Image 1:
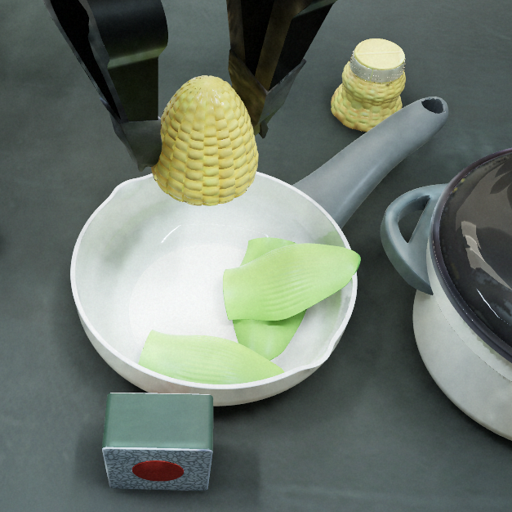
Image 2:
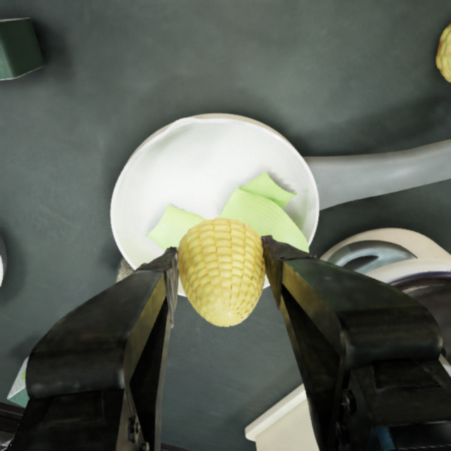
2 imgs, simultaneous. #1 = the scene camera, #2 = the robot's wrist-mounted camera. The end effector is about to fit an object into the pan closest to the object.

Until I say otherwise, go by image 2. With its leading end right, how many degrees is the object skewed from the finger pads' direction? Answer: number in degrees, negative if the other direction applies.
0
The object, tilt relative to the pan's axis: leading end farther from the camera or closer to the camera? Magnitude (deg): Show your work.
If it were straight, the object would be seen about 37° from end-on
It's seen about 37° from end-on
Its back end leans 37 - 37 = 0°
So: 0 deg
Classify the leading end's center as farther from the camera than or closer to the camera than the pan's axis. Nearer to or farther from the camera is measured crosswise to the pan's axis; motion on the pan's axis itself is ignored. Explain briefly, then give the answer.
Image 2: leading end at x=220, y=253, pan at x=216, y=223
Image 1: leading end at x=203, y=169, pan at x=213, y=266
Let g be the gap along the axis, d the offset away from image 2's camera, and s the offset to the right in image 2
s ≈ 0.8 mm
In image 2 it looks 13.2 mm out along the axis: 0.53 g + 0.85 d = 13.2
In image 1 it looks 35.1 mm out along the axis: 0.63 g - 0.65 d + 0.43 s = 35.1
Solving: g = 43.3 mm, d = -11.5 mm
So: closer
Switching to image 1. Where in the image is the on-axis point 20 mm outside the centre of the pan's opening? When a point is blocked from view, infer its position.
x=215, y=233
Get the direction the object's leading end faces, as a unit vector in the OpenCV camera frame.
[-0.03, 0.57, 0.82]
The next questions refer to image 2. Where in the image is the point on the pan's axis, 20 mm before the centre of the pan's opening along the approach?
x=218, y=244
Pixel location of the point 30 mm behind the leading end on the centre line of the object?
x=225, y=301
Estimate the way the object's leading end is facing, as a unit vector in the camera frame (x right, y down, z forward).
[-0.07, -0.54, 0.84]
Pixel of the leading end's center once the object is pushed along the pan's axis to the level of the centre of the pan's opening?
x=216, y=205
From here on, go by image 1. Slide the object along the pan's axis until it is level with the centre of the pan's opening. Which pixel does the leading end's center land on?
x=200, y=246
